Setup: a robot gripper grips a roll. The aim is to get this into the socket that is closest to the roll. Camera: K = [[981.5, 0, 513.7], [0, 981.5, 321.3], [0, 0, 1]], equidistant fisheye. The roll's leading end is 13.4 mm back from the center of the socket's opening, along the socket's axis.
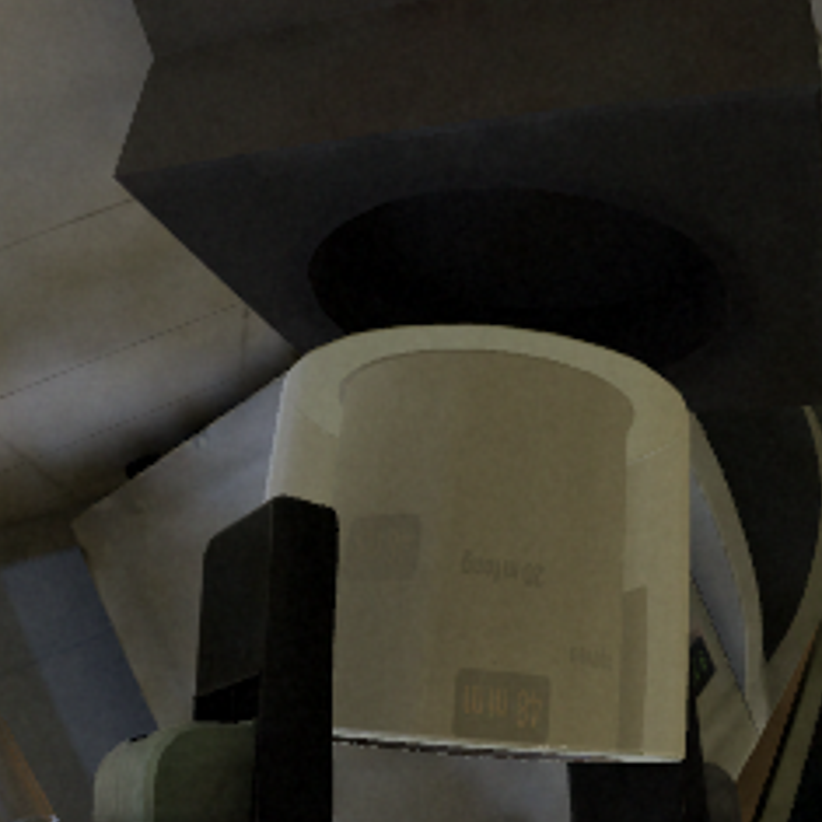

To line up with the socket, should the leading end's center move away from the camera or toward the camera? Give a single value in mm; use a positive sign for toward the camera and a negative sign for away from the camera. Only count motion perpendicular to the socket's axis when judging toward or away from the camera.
8

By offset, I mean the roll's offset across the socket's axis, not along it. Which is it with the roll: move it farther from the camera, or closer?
Move it closer to the camera, 8 mm.

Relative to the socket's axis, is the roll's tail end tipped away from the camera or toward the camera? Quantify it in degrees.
0°

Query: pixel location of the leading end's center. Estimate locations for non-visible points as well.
(486, 412)

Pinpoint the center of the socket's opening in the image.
(518, 305)

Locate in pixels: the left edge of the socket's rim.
(310, 288)

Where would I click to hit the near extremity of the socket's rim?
(530, 187)

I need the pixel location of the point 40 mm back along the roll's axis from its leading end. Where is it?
(463, 692)

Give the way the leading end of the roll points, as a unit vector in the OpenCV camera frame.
[0.06, -0.89, 0.45]

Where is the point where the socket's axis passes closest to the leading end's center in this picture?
(511, 392)

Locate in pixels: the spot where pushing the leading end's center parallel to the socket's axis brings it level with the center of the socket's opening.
(493, 328)
